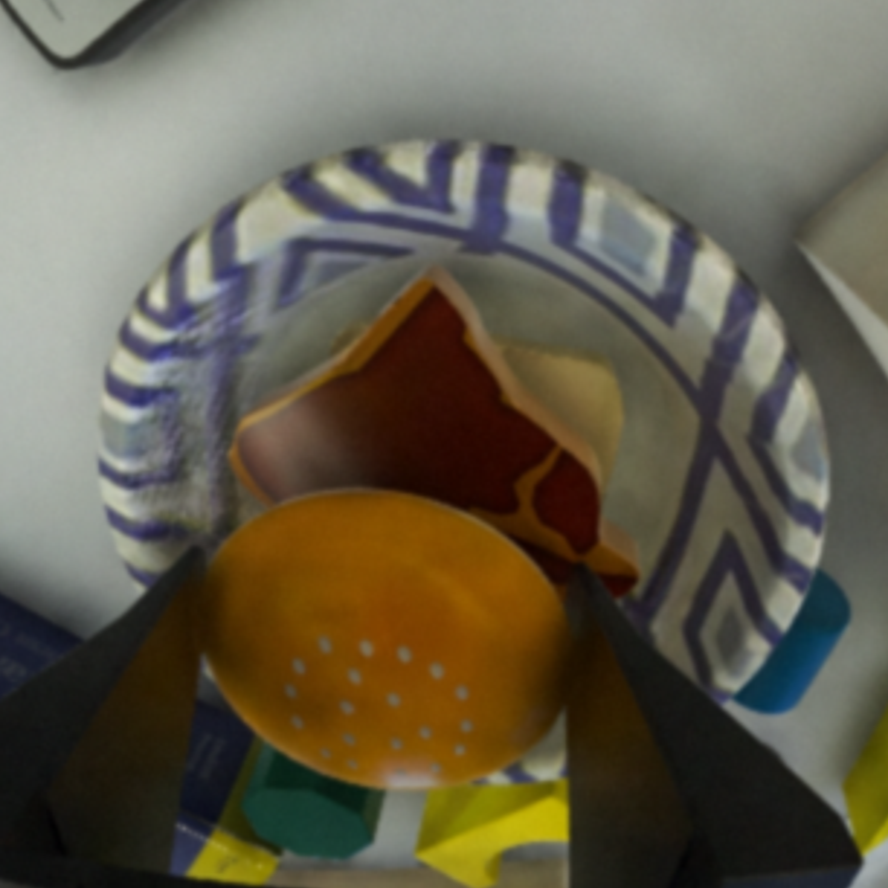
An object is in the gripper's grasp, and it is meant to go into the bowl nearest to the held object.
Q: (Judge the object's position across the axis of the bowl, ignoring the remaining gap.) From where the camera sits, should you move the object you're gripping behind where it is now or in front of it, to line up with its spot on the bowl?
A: In front
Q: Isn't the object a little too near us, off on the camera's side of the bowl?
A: No
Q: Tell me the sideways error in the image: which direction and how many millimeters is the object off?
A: Left, 6.3 mm
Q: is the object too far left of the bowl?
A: yes
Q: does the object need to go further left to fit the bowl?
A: no
